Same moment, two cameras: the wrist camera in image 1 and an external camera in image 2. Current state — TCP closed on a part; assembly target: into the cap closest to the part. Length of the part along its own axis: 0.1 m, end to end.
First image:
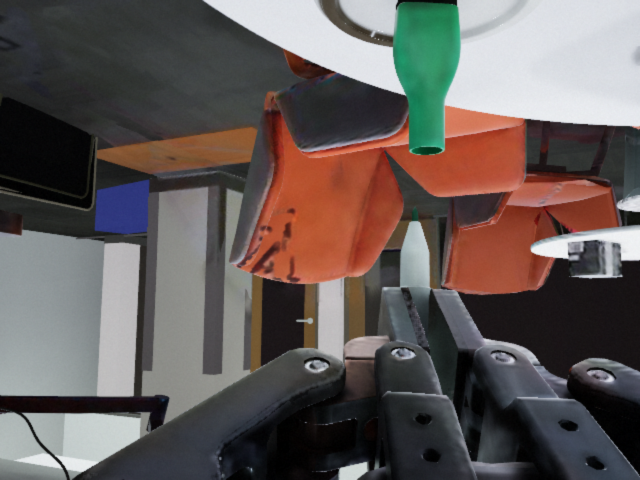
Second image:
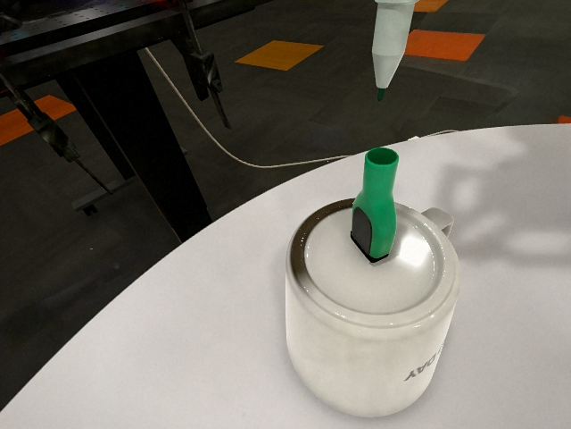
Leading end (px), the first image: (415, 205)
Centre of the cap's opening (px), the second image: (381, 156)
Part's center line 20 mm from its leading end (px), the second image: (392, 24)
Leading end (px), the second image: (379, 104)
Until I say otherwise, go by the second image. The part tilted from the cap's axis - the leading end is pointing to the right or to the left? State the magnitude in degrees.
Left, 3.1°
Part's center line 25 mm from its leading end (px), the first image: (414, 289)
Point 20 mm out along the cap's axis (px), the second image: (390, 96)
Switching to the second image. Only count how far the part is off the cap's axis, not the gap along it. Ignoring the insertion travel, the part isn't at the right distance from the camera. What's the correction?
Bring it closer to the camera.
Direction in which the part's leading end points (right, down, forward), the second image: [0.05, 0.74, 0.68]
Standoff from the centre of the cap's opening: 16.8 mm
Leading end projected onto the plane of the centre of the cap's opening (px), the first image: (414, 150)
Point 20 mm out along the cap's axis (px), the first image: (427, 216)
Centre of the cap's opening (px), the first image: (426, 150)
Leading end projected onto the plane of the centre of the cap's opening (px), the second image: (373, 151)
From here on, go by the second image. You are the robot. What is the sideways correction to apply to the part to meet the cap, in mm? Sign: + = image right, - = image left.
+2.8 mm
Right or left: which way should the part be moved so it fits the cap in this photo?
right
